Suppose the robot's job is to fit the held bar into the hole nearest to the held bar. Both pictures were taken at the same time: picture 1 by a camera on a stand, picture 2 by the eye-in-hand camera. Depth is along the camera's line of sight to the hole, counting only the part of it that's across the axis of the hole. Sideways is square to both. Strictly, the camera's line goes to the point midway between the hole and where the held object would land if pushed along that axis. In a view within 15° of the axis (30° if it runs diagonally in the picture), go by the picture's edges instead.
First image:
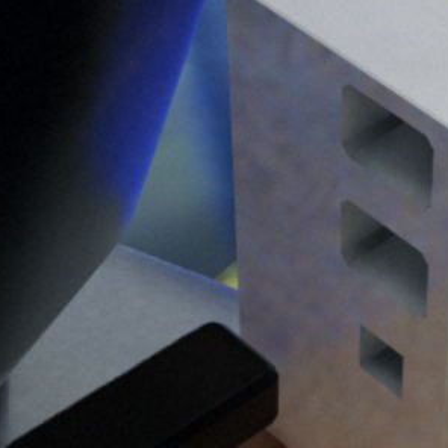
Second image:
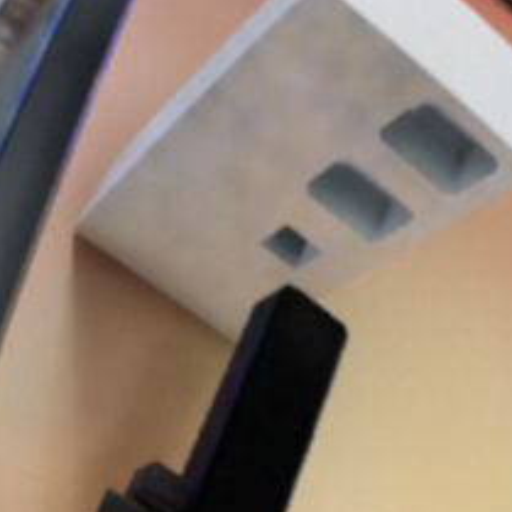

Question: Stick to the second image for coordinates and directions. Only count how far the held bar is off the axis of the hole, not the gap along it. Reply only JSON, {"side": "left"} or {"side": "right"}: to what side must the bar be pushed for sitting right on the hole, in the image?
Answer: {"side": "right"}
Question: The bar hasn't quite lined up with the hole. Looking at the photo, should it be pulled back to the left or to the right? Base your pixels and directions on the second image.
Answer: It should be pulled back to the right.
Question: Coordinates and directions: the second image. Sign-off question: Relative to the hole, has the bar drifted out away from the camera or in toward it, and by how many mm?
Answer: Out away from the camera, 4 mm
